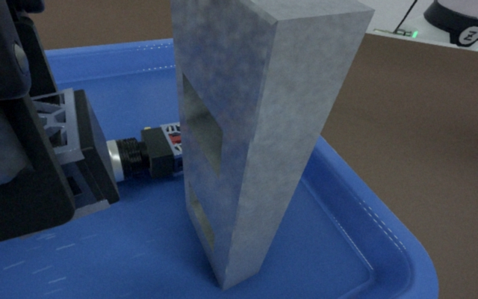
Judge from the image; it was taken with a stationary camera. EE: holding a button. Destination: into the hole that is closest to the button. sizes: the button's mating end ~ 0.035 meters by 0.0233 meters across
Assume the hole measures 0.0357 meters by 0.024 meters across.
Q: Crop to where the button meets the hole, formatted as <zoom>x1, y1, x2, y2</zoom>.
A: <zoom>0, 0, 280, 280</zoom>
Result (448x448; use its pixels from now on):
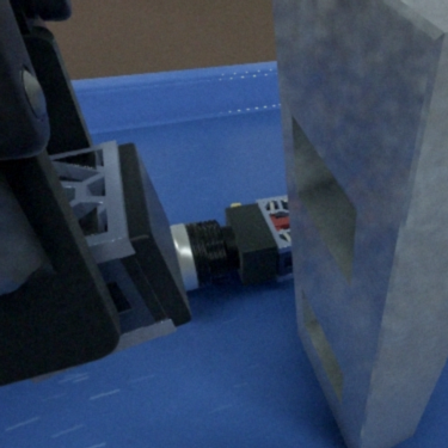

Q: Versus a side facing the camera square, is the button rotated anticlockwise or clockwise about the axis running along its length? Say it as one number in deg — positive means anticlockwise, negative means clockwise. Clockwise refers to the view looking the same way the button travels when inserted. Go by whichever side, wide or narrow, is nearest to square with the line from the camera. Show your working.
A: Across its leading end, its midline runs from [141, 180] to [180, 265]
Square to the camera, that would run from [142, 173] to [181, 277]
So it's rolled about 34° clockwise
Final answer: -34

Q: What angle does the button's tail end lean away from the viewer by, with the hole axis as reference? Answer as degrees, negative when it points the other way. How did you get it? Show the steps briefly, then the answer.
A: If it were straight, the button would be seen about 93° from end-on
It's seen about 95° from end-on
Its tail end leans 95 - 93 = 2° away from the viewer, so its leading end points toward the viewer
Final answer: 2

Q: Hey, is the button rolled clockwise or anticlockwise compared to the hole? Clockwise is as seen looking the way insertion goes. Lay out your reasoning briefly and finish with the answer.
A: Across its leading end, its midline runs from [141, 180] to [180, 265]
Matched to the hole, that would run from [142, 184] to [178, 260]
So it's rolled about 8° anticlockwise
Final answer: anticlockwise

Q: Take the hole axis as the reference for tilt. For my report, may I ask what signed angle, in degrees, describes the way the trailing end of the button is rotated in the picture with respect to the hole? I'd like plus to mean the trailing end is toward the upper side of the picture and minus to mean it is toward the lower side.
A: -2°
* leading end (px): [162, 226]
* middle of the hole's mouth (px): [320, 199]
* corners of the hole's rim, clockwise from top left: [291, 113], [356, 210], [350, 287], [296, 191]
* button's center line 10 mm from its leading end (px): [106, 242]
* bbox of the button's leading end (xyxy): [133, 140, 194, 322]
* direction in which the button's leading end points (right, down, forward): [0.88, -0.32, 0.35]
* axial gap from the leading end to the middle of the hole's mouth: 33.1 mm
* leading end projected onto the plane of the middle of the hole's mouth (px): [318, 188]
